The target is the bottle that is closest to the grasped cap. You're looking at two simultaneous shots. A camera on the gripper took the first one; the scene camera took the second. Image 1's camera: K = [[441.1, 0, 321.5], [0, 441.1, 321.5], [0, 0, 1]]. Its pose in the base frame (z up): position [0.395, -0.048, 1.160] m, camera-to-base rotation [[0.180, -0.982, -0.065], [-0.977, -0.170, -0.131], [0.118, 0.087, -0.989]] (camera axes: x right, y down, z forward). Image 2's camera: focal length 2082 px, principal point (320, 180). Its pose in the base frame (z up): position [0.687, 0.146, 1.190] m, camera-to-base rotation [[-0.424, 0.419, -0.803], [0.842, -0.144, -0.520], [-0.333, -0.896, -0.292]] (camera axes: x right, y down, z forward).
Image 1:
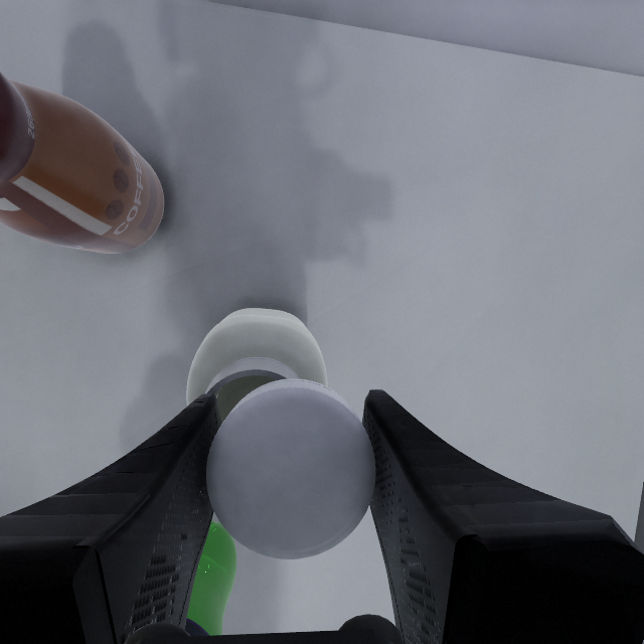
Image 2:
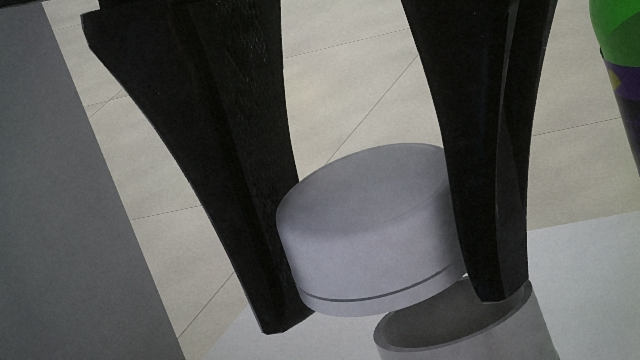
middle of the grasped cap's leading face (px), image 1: (293, 453)
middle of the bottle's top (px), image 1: (254, 427)
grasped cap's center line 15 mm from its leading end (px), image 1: (291, 471)
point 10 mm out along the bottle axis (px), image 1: (253, 439)
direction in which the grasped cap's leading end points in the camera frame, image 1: [-0.05, 0.03, 1.00]
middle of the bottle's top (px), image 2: (452, 310)
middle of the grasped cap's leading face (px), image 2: (390, 262)
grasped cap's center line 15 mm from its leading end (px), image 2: (369, 198)
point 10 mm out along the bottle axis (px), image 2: (436, 266)
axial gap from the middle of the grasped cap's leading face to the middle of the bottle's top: 11.4 mm
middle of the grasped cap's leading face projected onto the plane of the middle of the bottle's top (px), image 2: (409, 312)
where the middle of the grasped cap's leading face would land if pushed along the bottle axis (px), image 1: (290, 438)
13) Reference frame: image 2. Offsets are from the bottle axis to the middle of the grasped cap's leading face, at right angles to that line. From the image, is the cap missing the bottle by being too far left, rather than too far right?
Yes
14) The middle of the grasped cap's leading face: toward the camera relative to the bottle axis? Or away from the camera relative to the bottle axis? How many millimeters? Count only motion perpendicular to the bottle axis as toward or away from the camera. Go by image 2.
away, 6.9 mm
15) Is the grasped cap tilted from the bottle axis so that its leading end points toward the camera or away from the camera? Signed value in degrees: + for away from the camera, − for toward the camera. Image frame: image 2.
8
